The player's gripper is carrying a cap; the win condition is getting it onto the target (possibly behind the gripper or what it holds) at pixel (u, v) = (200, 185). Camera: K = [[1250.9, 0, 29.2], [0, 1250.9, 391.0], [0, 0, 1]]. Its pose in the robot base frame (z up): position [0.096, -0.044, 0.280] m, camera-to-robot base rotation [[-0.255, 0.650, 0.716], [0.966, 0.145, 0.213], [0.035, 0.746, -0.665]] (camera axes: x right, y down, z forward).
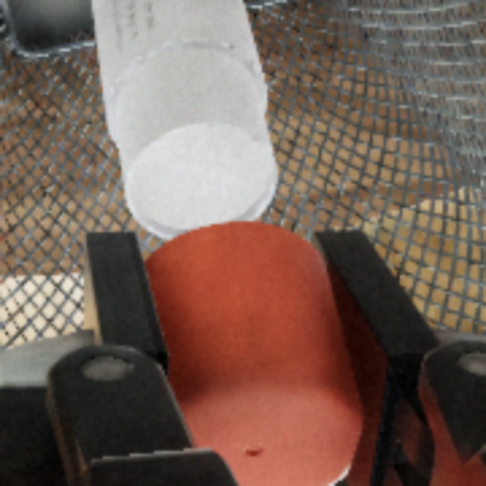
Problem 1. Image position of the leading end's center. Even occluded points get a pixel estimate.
(227, 298)
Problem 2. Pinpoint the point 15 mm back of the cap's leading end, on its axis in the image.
(242, 382)
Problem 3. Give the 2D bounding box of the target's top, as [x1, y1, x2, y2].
[125, 122, 277, 242]
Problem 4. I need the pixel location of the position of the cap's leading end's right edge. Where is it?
(329, 278)
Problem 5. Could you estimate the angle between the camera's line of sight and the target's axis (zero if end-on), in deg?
40°
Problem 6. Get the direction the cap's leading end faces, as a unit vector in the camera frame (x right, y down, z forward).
[-0.02, -0.74, 0.67]
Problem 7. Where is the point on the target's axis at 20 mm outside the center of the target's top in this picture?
(218, 276)
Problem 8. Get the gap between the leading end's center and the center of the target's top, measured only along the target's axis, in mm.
30.7 mm
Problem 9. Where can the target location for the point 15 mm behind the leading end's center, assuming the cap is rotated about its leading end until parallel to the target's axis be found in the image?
(244, 382)
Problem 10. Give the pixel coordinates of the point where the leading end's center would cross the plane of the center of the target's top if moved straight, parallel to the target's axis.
(198, 153)
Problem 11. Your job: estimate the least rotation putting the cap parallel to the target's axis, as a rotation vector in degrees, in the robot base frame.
[-1, 0, 0]
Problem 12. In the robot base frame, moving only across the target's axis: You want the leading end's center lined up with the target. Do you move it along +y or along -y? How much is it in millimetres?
+y, 2.6 mm
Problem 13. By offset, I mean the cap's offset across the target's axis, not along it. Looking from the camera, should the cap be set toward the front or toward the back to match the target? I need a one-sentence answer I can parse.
It should be set toward the back.
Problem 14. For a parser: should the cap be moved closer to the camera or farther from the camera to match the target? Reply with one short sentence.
It should be moved farther from the camera.
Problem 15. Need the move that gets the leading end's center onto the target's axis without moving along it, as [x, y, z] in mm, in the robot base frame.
[5.6, 2.6, 0.0]
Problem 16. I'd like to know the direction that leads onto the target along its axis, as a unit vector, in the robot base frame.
[0.00, 0.00, -1.00]
